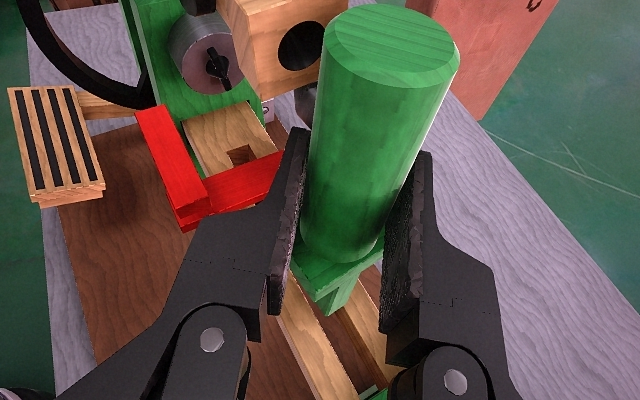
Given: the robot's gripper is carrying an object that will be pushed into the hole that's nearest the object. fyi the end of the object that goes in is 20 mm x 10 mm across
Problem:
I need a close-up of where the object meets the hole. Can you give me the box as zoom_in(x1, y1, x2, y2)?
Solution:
zoom_in(160, 60, 490, 390)
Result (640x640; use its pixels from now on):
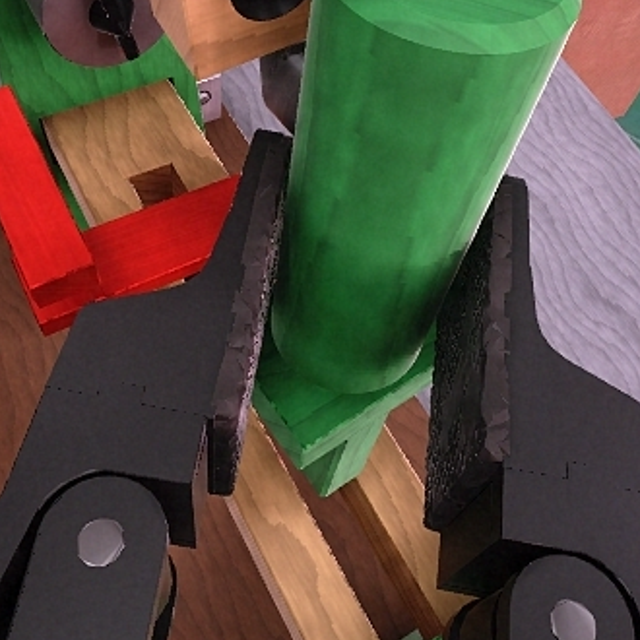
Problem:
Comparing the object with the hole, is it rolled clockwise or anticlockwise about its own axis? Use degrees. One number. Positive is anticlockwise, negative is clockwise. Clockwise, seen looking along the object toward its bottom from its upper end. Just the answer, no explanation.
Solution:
+6
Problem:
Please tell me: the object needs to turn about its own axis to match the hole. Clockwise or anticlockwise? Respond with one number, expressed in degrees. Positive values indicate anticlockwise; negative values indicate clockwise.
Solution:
-6
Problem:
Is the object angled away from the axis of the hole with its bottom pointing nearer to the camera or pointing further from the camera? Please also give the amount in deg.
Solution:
nearer, 4°
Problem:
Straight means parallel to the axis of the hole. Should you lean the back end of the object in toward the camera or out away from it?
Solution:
toward
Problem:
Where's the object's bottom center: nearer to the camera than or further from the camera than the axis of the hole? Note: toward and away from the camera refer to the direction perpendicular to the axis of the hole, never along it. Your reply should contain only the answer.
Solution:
nearer
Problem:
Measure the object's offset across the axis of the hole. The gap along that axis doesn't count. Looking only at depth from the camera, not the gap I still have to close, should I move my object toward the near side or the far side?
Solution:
Toward the far side.
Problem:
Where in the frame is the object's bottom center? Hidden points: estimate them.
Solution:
[311, 443]
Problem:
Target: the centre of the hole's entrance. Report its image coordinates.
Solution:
[299, 435]
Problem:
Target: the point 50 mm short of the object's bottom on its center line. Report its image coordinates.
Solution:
[352, 303]
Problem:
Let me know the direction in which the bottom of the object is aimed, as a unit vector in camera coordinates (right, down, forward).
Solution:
[-0.11, 0.58, 0.81]
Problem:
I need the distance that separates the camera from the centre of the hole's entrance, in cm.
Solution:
14.8 cm
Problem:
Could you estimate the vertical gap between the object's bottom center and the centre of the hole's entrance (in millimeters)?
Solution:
3.3 mm
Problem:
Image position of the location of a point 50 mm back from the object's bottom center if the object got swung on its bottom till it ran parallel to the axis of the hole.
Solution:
[346, 324]
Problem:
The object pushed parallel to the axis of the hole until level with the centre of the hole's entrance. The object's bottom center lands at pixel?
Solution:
[310, 449]
